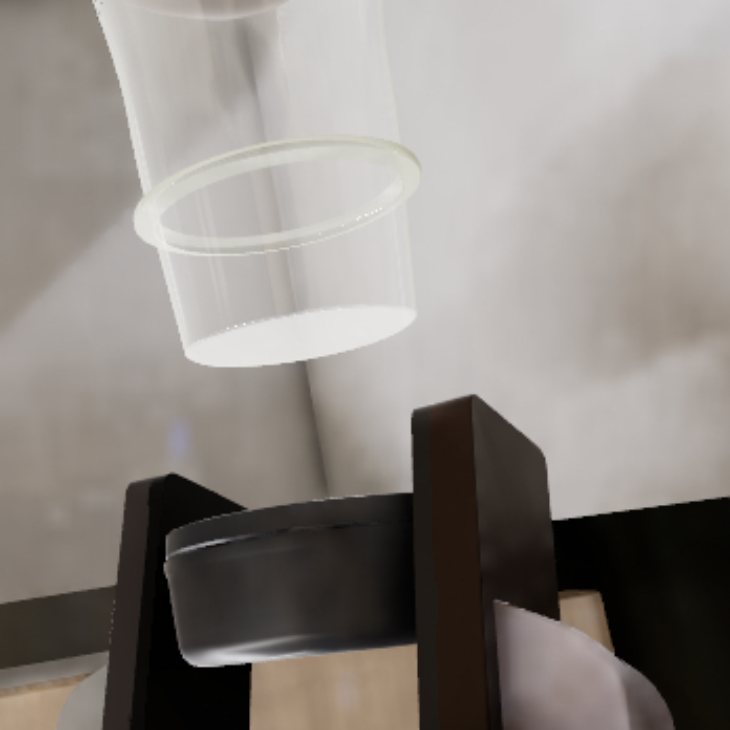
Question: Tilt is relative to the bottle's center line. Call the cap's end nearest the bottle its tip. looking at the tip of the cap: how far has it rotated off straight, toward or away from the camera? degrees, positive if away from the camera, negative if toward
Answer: +5°
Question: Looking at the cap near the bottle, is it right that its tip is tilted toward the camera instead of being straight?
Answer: No
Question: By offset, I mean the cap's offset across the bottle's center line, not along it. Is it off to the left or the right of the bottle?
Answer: left
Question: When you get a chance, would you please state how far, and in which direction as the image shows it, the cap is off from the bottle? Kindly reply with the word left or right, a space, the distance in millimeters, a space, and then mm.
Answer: left 1.7 mm
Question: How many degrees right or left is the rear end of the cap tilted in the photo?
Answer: 2° left.
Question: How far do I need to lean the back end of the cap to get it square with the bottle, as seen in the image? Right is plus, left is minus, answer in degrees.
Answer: 2°
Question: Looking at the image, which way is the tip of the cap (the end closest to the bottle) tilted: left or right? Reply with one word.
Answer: right
